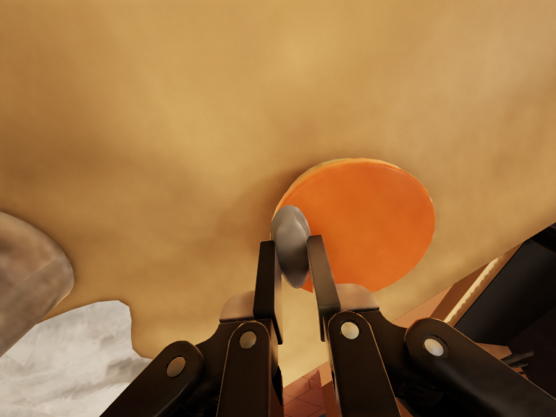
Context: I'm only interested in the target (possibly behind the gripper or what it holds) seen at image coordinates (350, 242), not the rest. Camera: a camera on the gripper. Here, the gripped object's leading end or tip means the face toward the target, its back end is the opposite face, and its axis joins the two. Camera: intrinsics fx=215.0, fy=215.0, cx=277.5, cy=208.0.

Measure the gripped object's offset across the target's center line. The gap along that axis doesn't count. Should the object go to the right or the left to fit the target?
It should go to the right.
